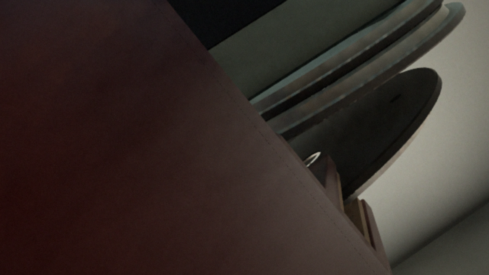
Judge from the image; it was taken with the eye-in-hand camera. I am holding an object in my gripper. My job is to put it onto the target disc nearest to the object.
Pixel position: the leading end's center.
(305, 162)
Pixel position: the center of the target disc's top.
(326, 90)
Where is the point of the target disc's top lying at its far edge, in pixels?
(313, 79)
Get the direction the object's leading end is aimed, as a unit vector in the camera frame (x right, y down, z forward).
[-0.63, -0.77, -0.12]
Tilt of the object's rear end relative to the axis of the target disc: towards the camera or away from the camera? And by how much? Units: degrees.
0°
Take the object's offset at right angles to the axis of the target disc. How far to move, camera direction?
7.7 mm away from the camera.
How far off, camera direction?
7.7 mm too close to the camera.
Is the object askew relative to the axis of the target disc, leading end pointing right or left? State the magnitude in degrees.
Left, 7°
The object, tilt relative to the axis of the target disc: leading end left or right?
Left
